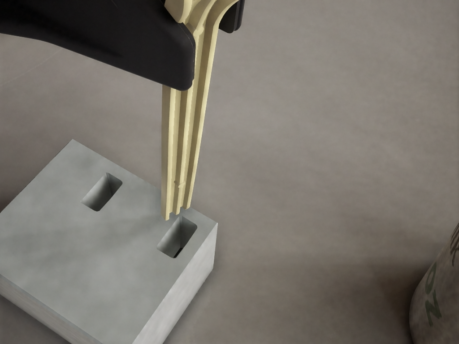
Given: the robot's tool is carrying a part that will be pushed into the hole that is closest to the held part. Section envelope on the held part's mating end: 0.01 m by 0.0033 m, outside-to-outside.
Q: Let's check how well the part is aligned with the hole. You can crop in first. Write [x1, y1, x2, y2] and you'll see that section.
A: [80, 110, 230, 260]
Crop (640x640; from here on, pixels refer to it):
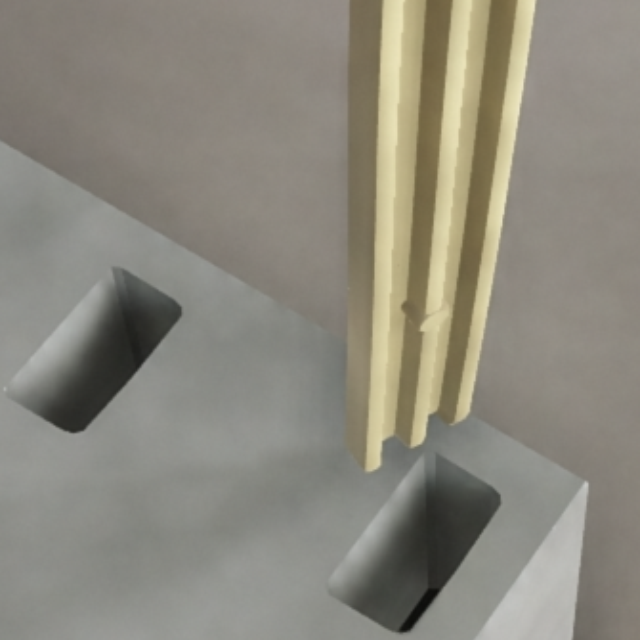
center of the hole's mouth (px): (416, 542)
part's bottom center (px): (407, 432)
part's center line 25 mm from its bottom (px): (423, 284)
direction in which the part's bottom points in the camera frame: [-0.13, 0.46, 0.88]
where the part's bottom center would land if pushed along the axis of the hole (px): (409, 479)
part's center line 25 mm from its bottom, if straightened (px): (399, 257)
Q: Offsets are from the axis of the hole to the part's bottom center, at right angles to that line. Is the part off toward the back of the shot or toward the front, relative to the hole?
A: Toward the back
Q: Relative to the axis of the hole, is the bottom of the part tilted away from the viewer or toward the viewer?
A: away
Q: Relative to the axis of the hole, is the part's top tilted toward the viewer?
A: yes
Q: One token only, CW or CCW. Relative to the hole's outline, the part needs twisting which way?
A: CCW
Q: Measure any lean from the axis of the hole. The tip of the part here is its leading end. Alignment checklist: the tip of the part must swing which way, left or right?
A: right
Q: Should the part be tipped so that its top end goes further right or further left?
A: left
